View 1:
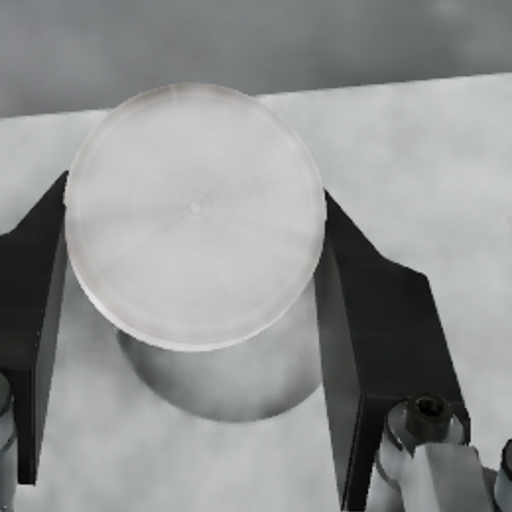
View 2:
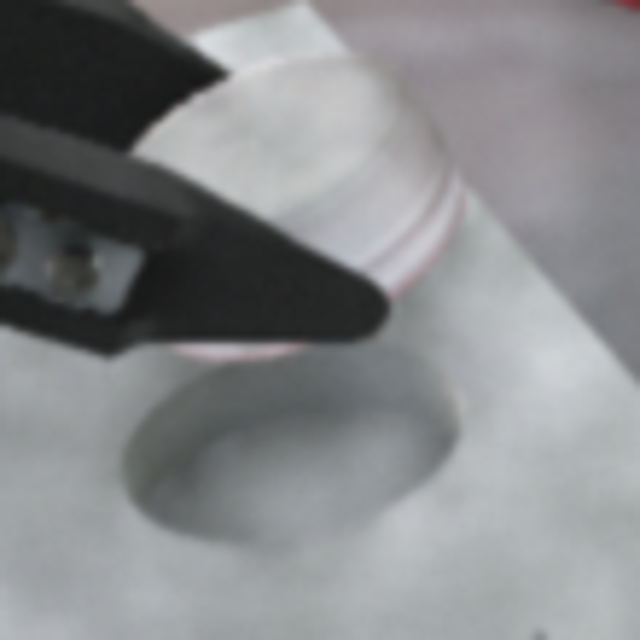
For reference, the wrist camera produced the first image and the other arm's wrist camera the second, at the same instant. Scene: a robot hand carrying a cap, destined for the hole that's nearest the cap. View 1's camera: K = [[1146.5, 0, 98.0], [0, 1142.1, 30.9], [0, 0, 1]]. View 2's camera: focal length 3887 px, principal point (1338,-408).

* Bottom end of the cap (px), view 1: (189,223)
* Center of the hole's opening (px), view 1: (228,301)
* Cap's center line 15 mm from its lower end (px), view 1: (194,210)
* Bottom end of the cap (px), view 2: (309,254)
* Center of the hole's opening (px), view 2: (293,438)
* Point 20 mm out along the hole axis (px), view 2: (272,310)
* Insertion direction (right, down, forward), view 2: [0.03, 0.91, 0.41]
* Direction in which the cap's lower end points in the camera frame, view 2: [0.25, 0.85, 0.46]
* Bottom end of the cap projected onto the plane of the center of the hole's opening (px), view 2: (331,387)
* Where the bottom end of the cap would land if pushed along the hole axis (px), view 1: (180,263)
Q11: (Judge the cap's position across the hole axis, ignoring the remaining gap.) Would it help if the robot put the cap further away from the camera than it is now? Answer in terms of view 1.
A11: No
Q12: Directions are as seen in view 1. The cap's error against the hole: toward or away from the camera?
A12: Away
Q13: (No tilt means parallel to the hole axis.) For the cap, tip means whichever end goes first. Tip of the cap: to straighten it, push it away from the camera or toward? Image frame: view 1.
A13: Toward
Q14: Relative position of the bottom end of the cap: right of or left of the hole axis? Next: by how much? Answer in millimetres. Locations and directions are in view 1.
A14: Left, 10.4 mm
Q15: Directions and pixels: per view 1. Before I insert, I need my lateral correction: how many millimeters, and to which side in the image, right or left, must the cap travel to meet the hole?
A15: 10.4 mm, right
